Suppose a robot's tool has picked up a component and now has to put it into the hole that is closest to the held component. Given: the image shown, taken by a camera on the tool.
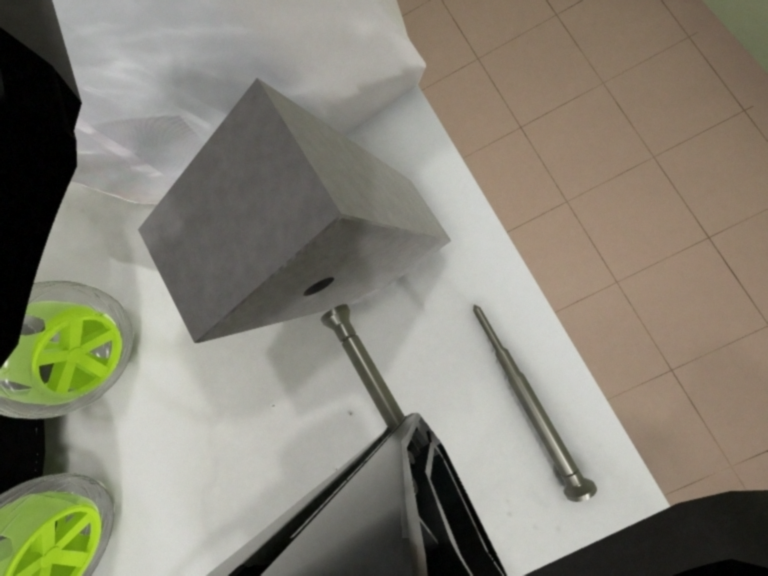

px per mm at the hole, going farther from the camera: 0.8
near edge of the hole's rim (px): (316, 282)
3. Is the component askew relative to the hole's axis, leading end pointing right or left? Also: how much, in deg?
0°
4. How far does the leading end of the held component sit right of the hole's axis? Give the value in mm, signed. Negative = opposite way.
0.0
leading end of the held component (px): (333, 311)
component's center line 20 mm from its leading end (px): (363, 364)
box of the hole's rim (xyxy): [303, 277, 334, 296]
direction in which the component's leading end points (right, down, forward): [-0.52, -0.81, 0.28]
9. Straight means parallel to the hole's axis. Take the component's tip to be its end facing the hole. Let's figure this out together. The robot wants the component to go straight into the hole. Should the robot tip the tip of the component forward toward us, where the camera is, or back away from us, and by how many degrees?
Forward toward us, 8 degrees.
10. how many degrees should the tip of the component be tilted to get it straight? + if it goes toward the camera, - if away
+8°
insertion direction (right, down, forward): [-0.52, -0.84, 0.15]
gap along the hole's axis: 9.7 mm
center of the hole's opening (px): (318, 286)
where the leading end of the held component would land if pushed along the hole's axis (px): (319, 286)
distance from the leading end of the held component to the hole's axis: 0.1 mm
